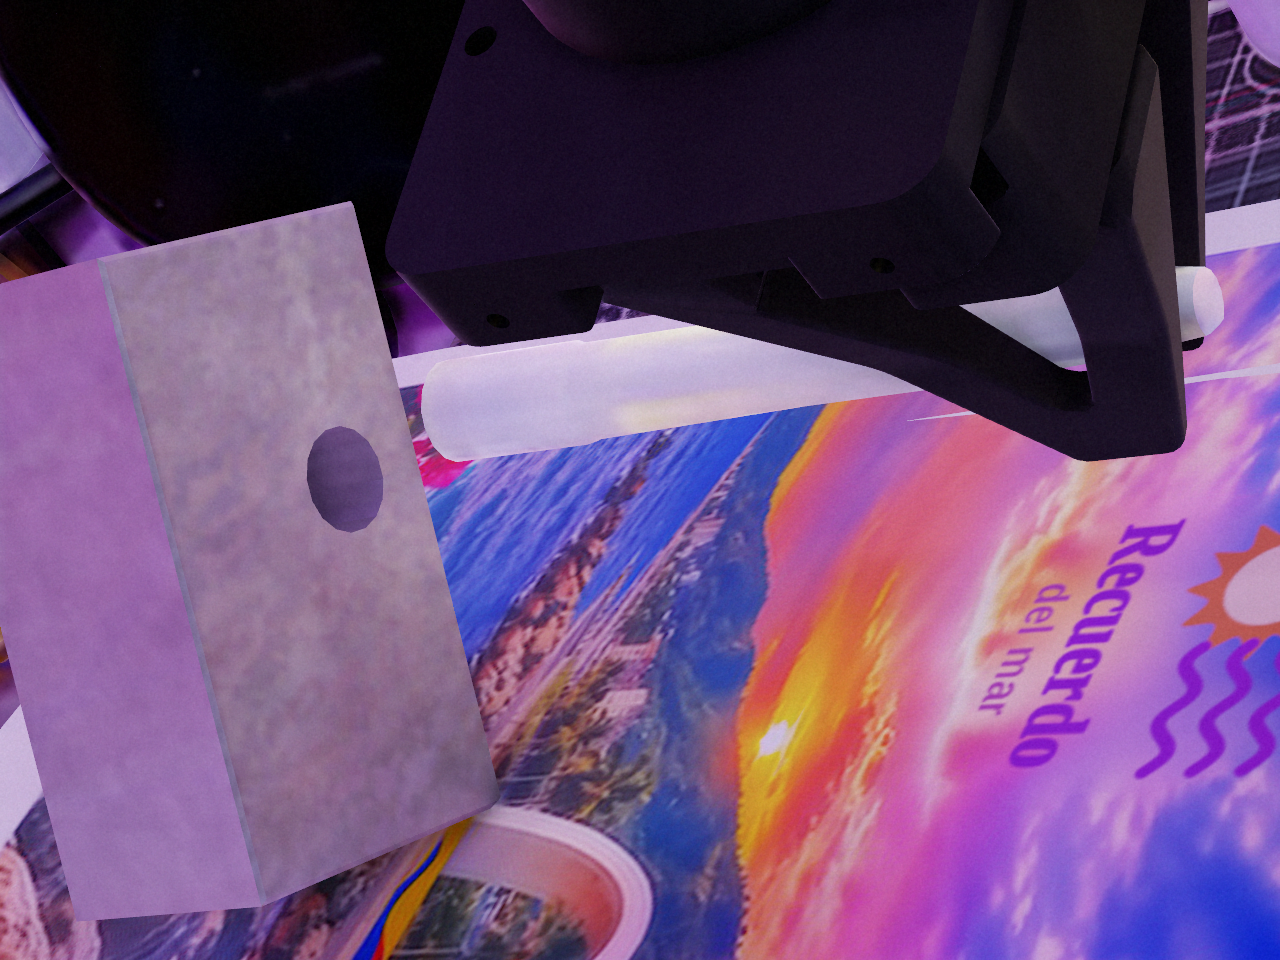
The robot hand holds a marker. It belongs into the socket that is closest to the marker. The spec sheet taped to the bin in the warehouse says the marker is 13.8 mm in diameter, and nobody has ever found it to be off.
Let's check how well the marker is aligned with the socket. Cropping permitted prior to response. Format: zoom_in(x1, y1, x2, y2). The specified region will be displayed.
zoom_in(170, 0, 760, 590)
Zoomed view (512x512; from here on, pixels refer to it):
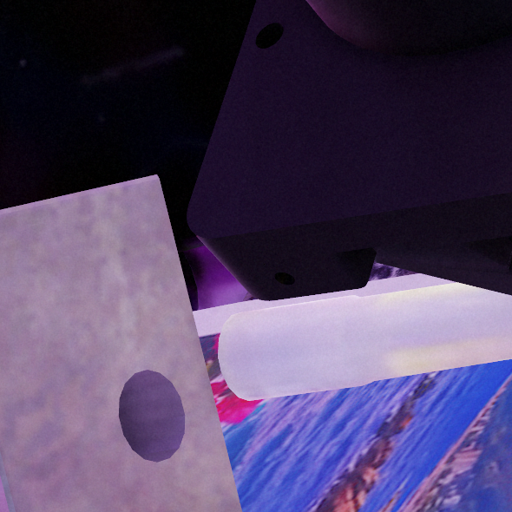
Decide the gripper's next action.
Tilt the marker's tail end 2° toward the top of the picture and 7° to the near side, pivoting on its leading end. Shift the marker 6 mm toward the bottom of the picture and 1 mm to the far side. Then guide it straight in.
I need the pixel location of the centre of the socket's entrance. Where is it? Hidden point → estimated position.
(152, 415)
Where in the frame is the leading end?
(239, 357)
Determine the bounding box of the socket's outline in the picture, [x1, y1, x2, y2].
[118, 369, 185, 462]
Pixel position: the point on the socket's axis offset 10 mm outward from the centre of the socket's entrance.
(196, 407)
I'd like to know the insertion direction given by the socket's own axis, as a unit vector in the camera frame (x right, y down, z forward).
[-0.75, 0.13, 0.65]
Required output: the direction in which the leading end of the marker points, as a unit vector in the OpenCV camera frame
[-0.83, 0.11, 0.55]
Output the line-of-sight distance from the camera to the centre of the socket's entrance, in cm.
51.1 cm
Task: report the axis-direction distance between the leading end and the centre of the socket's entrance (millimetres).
22
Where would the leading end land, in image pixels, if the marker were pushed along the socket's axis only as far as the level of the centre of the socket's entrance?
(138, 377)
